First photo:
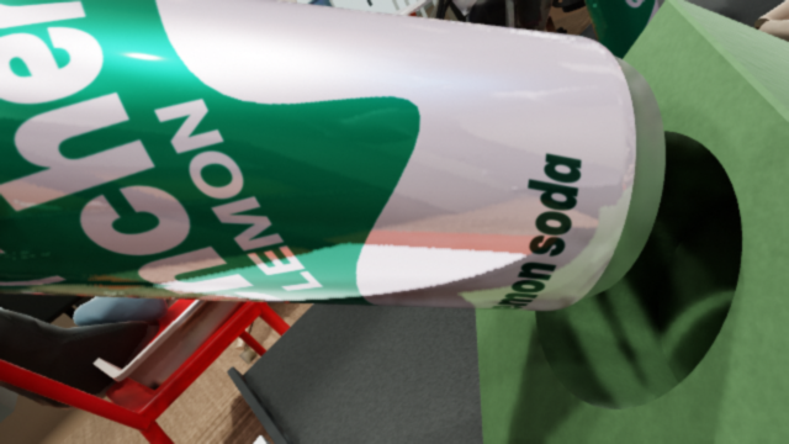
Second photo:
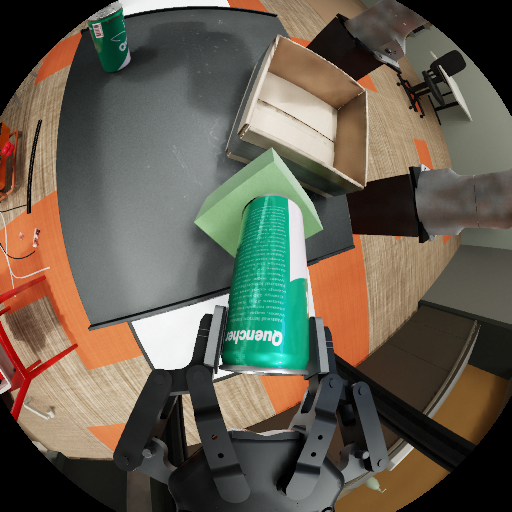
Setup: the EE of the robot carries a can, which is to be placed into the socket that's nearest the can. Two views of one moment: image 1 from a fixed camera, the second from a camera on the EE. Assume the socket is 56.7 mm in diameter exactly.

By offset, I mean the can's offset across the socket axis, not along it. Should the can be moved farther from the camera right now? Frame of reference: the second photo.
Yes
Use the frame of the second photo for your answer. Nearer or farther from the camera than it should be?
nearer
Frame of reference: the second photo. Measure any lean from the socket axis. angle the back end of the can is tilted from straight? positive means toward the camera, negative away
-11.1°
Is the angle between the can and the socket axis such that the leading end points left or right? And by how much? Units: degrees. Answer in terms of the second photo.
Right, 3.9°
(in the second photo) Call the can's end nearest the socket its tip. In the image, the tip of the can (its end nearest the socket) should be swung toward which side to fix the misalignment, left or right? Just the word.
left
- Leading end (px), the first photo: [582, 180]
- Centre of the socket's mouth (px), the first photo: [608, 263]
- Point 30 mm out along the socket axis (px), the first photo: [475, 227]
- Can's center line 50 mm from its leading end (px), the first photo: [333, 162]
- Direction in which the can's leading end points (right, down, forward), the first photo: [0.99, 0.06, 0.12]
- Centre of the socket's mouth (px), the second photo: [269, 220]
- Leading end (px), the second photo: [273, 213]
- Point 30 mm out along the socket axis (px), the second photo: [270, 238]
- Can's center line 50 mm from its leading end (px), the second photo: [271, 258]
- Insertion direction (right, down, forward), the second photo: [0.04, -0.68, 0.73]
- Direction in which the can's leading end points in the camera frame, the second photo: [0.09, -0.81, 0.58]
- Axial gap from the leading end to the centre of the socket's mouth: 11.2 mm
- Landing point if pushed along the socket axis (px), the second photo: [272, 207]
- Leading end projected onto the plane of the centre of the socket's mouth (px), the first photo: [629, 195]
